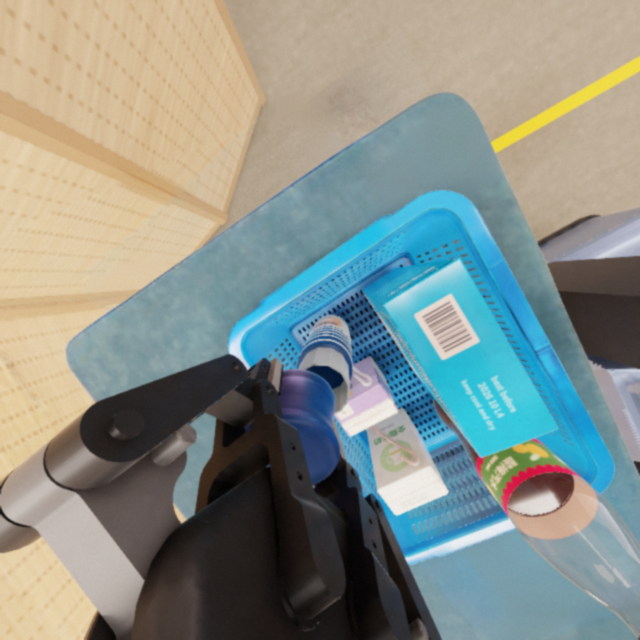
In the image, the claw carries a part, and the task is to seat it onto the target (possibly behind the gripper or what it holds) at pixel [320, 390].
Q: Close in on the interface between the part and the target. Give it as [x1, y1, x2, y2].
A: [220, 320, 370, 470]
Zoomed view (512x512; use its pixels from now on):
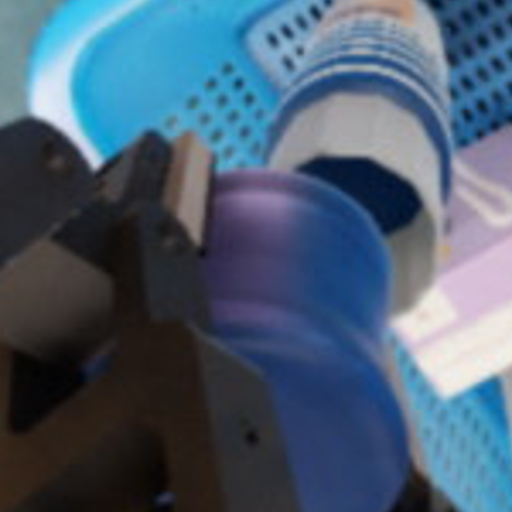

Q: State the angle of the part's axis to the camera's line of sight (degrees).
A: 42.0 degrees

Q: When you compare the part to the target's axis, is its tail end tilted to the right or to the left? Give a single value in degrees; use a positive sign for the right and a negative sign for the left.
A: 5.9

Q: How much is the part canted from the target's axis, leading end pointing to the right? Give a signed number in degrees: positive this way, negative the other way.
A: -5.9

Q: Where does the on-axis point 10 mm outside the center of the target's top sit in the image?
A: [337, 268]

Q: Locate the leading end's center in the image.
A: [264, 275]

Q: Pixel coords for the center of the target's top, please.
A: [342, 242]

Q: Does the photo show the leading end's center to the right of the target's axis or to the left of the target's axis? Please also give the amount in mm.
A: left, 12.7 mm

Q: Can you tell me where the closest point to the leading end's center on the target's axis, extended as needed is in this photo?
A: [335, 280]

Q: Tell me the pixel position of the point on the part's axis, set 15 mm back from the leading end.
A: [253, 339]

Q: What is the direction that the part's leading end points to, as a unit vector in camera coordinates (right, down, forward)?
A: [0.03, -0.37, 0.93]

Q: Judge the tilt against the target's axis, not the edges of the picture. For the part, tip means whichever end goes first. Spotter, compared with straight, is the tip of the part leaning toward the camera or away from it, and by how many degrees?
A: Toward the camera, 9.3°

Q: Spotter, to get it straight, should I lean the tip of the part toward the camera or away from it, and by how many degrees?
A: Away from the camera, 9.3°

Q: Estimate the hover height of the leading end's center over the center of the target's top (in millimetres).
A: 13.9 mm

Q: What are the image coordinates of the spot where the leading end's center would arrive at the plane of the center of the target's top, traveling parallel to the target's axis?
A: [278, 238]
